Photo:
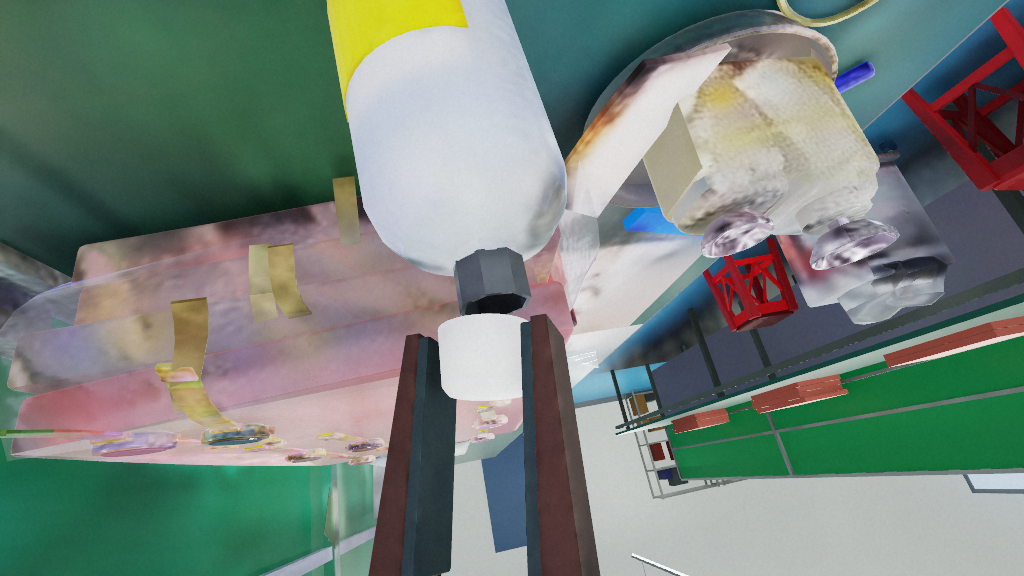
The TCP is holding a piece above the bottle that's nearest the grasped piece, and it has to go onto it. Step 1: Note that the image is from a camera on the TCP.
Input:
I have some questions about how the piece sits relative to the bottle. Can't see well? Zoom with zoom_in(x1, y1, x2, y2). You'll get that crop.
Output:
zoom_in(370, 220, 580, 430)
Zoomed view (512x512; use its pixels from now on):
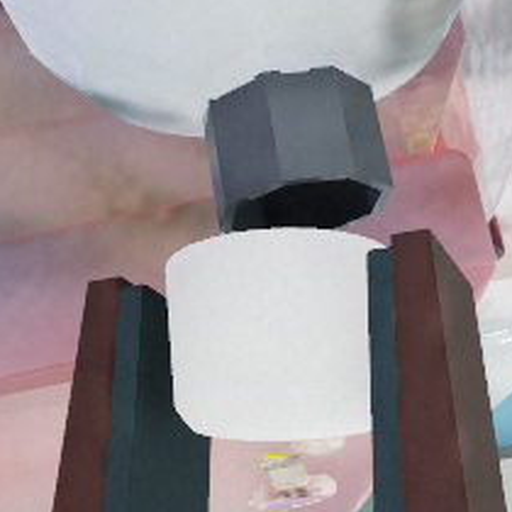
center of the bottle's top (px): (305, 211)
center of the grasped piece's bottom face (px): (281, 267)
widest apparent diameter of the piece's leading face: 230 px
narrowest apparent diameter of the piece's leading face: 71 px
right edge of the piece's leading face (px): (395, 260)
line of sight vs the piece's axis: 72 degrees
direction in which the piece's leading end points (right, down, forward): [-0.05, -0.92, 0.39]
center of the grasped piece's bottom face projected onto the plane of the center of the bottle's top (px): (269, 203)
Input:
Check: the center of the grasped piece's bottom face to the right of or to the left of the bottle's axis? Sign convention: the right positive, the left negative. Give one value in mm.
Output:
-4.3
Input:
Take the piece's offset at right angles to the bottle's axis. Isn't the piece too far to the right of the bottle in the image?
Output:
No
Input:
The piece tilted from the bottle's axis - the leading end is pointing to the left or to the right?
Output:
right
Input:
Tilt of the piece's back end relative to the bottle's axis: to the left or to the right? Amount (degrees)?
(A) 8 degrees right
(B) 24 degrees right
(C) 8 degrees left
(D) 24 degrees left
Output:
C
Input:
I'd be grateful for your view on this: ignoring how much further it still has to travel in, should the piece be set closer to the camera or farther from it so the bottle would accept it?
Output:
farther
